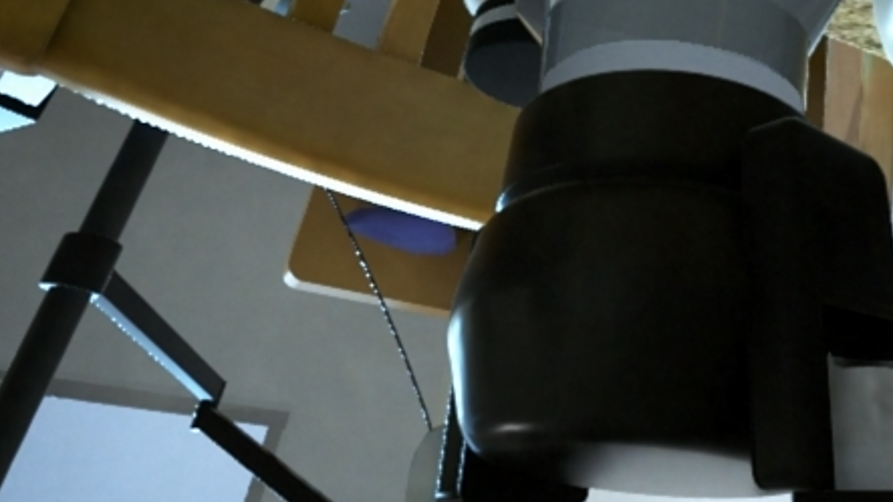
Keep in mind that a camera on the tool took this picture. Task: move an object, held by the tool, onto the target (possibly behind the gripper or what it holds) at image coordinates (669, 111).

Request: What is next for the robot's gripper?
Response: Swing the object's tail end 4° further from the camera, pivoting on its leading end. Then guide it straight on.
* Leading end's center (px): [668, 149]
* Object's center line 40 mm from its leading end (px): [642, 450]
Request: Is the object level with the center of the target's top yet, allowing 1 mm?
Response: No
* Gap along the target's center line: 6.4 mm
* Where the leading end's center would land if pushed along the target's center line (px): [672, 111]
